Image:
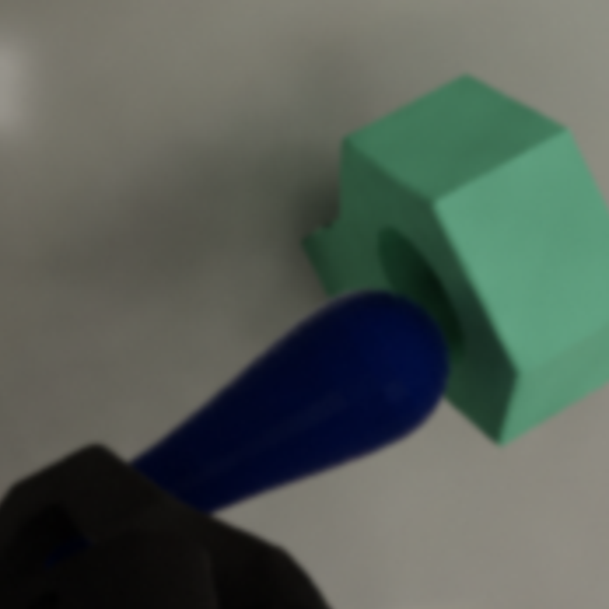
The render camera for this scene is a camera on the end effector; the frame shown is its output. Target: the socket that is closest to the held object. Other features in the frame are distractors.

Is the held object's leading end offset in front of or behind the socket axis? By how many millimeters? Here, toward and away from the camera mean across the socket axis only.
11 mm in front
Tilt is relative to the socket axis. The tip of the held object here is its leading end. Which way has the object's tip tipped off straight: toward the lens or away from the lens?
Toward the lens, by 12.8°.
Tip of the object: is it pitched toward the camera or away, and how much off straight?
Toward, 12.8°
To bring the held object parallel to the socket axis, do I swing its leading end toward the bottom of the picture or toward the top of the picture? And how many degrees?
1.2 degrees down
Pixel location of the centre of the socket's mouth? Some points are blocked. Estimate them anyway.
(420, 296)
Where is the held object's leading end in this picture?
(438, 326)
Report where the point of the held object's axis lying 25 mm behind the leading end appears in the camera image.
(281, 420)
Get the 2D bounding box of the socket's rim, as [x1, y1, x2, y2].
[377, 226, 465, 363]
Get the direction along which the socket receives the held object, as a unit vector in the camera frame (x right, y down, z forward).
[0.85, -0.47, 0.24]
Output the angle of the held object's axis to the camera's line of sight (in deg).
85.0
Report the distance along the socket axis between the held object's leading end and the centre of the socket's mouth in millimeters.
3 mm
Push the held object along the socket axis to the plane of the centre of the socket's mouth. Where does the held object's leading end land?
(458, 314)
